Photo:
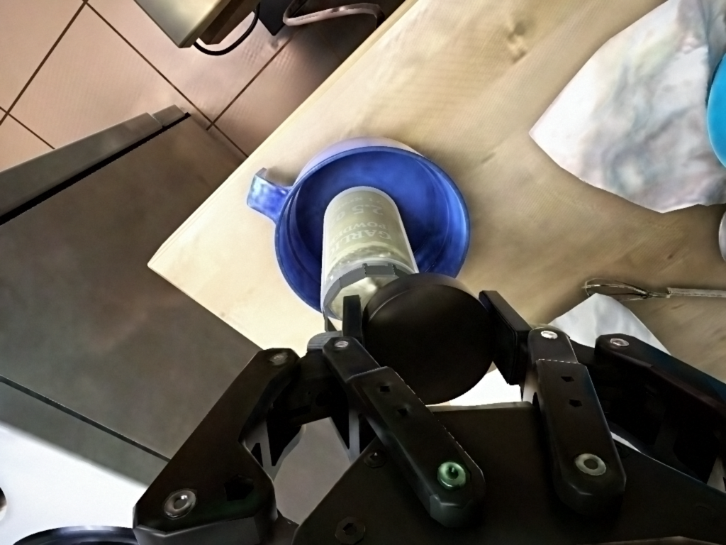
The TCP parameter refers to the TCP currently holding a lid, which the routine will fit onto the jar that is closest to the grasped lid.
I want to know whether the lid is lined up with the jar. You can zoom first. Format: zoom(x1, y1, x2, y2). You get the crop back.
zoom(300, 220, 570, 490)
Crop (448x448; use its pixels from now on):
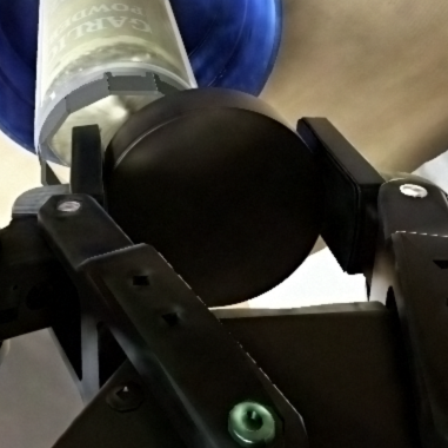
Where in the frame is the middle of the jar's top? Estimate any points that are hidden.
(126, 164)
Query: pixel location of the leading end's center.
(203, 185)
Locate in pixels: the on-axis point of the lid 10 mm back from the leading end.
(211, 206)
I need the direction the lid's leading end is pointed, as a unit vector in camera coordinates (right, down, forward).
[-0.06, -0.33, 0.94]
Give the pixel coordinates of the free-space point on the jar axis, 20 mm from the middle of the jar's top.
(135, 215)
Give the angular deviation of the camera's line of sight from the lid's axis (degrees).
30°
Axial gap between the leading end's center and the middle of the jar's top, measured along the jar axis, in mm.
14.5 mm
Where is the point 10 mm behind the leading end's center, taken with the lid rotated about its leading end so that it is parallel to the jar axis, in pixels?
(212, 213)
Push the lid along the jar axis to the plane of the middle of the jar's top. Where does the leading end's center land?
(192, 150)
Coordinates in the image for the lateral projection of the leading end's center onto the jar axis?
(132, 200)
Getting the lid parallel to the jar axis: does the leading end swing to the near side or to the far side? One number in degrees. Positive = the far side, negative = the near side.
-11
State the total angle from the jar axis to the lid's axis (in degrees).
11°
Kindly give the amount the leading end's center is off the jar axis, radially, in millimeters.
17.5 mm
